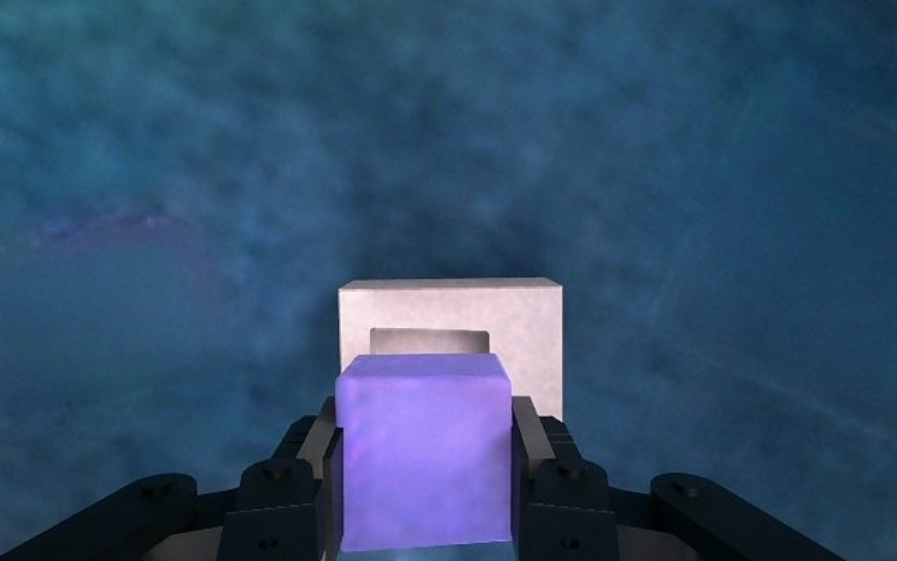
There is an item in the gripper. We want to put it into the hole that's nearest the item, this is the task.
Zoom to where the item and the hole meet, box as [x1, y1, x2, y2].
[250, 241, 570, 561]
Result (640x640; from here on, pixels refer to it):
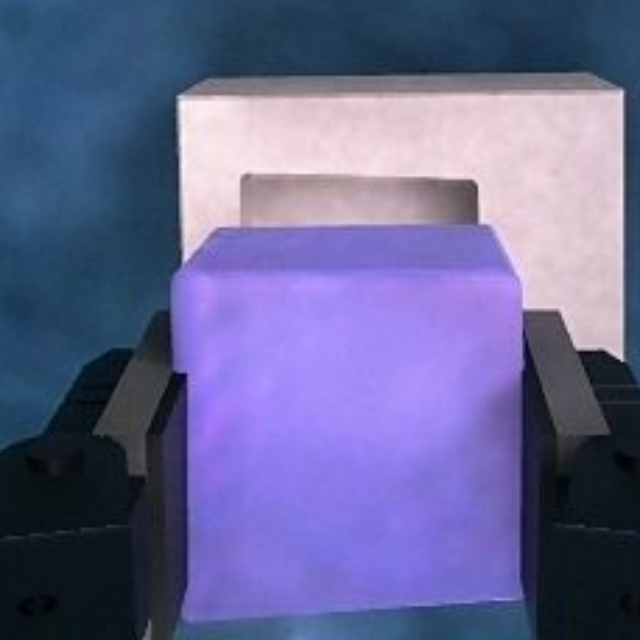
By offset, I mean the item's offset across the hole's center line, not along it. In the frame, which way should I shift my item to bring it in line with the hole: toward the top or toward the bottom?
bottom
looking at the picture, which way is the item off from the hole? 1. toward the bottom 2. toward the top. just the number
2
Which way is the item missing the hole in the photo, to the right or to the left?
It's missing it to the right.
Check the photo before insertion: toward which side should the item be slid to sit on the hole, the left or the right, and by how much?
The left, 1.1 mm
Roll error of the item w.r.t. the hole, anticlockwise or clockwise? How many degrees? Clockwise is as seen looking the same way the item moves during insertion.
2° anticlockwise
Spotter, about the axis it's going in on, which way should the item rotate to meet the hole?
Clockwise
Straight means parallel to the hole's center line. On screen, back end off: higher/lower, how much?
Higher, 2°
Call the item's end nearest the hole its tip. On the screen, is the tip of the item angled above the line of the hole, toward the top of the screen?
No
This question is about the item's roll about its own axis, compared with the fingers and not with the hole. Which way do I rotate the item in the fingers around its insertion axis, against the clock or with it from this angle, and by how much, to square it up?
With the clock, 3°
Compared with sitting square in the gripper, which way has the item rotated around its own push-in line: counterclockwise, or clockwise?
It has rotated counterclockwise, by 3 degrees.
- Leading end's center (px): (358, 355)
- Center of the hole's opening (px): (359, 288)
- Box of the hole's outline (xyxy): [235, 170, 482, 406]
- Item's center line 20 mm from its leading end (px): (355, 401)
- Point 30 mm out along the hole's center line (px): (355, 336)
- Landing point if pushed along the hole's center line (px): (366, 257)
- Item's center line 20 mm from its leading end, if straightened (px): (354, 407)
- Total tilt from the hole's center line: 2°
